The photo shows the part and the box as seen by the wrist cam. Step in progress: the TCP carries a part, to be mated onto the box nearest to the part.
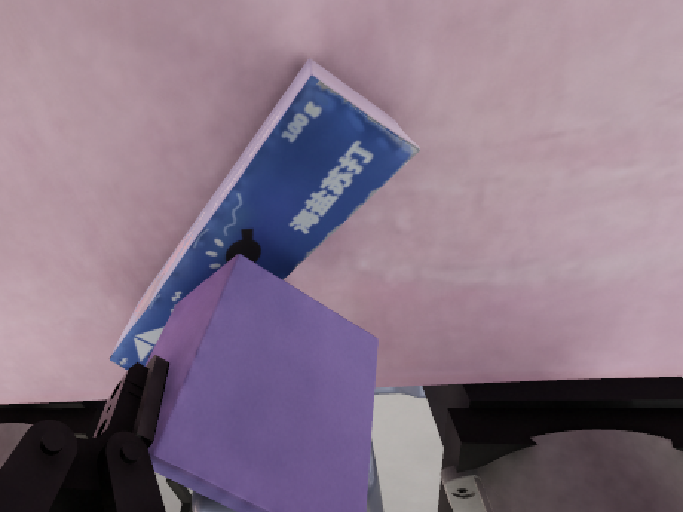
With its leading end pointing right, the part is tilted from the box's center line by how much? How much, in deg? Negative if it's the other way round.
10
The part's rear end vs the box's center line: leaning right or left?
Left
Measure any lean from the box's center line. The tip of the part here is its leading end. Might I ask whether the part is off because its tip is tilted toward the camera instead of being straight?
Yes
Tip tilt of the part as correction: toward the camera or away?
As correction, the tip should be tilted 17° away from the camera.
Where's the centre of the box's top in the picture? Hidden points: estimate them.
[218, 287]
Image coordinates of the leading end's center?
[264, 318]
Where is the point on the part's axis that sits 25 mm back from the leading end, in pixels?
[249, 370]
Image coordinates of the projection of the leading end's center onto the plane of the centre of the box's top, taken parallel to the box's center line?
[266, 294]
